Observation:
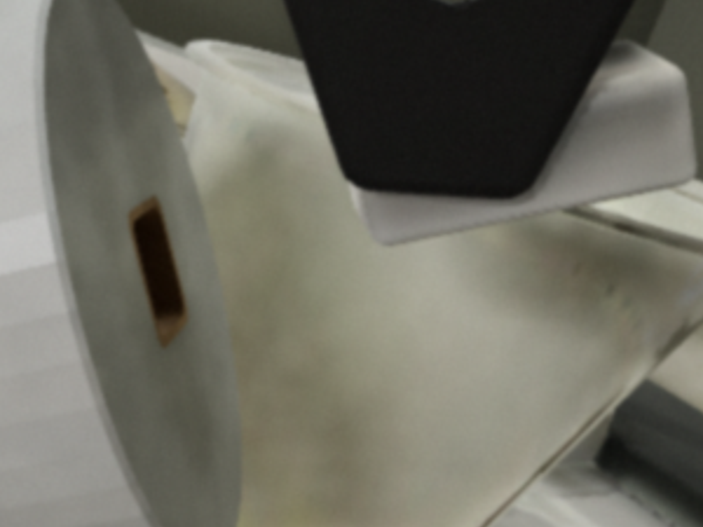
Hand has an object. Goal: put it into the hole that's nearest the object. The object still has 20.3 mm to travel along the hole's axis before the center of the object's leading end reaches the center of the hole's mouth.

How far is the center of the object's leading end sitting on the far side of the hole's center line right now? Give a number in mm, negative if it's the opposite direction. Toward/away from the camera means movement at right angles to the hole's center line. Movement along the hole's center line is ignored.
-11
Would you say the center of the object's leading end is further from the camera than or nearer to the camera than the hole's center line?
Nearer
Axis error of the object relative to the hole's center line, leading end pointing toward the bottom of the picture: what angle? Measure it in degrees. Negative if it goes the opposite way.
0
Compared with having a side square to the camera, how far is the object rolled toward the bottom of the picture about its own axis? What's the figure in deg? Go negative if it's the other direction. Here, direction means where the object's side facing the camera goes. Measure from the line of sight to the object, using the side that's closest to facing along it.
18
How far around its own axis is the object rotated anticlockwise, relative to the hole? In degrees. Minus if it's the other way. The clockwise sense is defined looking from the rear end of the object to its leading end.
13
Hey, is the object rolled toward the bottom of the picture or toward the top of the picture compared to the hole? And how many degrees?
Down, 13 degrees
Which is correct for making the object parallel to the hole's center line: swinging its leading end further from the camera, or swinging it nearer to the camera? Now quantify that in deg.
0 degrees
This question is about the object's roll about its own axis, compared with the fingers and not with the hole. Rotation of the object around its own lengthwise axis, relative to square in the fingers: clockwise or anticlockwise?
Anticlockwise
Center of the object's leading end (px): [345, 180]
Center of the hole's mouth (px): [159, 268]
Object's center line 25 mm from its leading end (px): [647, 109]
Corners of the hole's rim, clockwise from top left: [129, 221], [158, 204], [186, 311], [161, 339]
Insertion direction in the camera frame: [-0.95, 0.21, 0.23]
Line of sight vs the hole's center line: 76 degrees
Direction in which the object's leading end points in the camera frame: [-0.95, 0.21, 0.22]
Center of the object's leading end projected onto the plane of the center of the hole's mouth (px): [122, 234]
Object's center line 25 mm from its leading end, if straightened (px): [647, 108]
